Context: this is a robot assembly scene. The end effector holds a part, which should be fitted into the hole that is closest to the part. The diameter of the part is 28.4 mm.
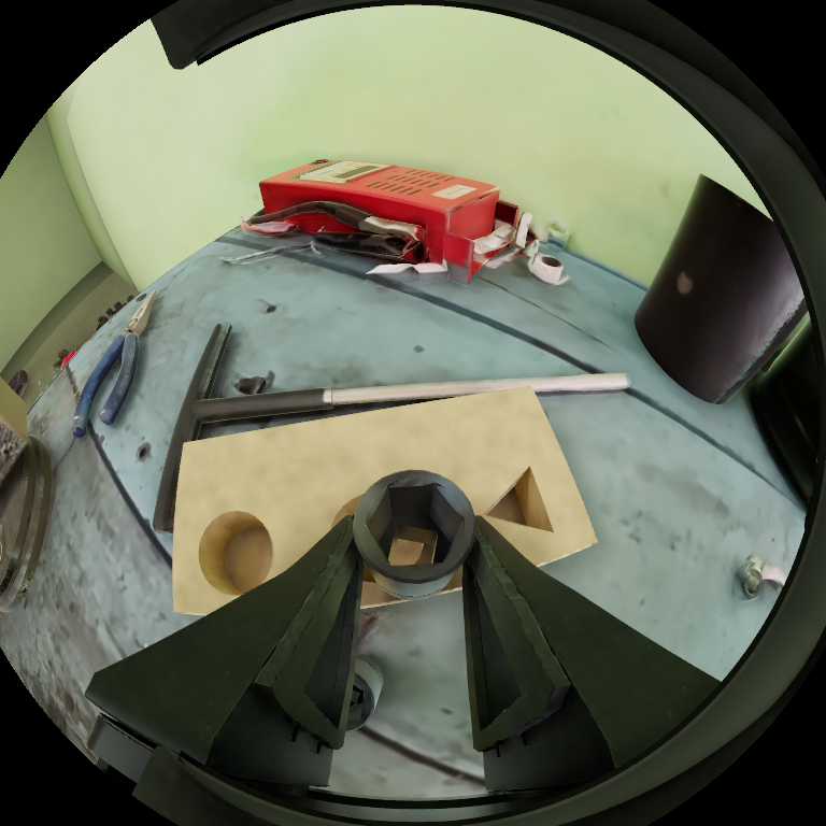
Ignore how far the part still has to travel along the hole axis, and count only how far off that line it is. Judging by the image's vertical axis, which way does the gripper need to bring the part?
Up

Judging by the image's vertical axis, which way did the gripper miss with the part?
Down

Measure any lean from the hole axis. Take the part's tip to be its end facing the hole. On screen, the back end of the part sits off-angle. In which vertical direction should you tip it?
Down

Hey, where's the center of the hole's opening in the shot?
[376, 536]

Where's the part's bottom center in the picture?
[412, 559]

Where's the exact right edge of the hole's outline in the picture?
[424, 536]

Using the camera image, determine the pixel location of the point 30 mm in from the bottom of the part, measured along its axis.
[414, 532]

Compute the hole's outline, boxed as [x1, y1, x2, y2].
[329, 491, 424, 582]

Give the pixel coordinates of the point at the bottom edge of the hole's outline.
[374, 582]

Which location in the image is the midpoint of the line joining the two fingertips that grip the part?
[413, 532]

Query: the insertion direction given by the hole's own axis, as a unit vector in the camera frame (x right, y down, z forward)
[-0.01, 0.56, 0.83]

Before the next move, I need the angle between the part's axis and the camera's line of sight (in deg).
13°

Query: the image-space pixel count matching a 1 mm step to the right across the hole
2.8

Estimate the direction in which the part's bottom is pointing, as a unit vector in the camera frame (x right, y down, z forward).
[-0.01, 0.63, 0.78]

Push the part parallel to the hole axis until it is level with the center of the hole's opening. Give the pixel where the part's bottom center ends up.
[412, 561]

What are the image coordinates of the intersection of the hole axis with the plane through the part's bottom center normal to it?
[375, 533]
